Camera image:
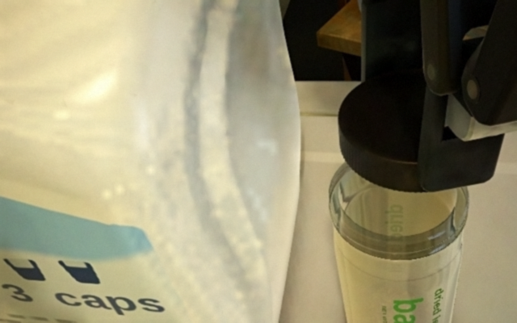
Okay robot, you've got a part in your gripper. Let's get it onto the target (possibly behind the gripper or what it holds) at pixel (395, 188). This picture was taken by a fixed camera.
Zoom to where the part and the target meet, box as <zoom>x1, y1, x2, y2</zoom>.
<zoom>257, 63, 517, 323</zoom>
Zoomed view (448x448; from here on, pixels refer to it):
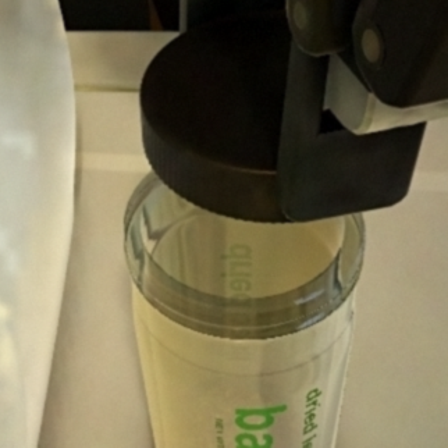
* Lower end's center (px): (268,131)
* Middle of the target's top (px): (239,215)
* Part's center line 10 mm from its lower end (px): (270,93)
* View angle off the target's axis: 42°
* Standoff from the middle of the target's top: 4.5 mm
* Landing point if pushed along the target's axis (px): (268,147)
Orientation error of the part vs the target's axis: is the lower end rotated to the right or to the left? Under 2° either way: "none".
none
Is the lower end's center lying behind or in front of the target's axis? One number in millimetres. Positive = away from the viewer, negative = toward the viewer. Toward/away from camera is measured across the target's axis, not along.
19.4
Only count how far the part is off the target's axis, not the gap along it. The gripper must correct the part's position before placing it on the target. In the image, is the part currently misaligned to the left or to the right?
To the right
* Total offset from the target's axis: 20.2 mm
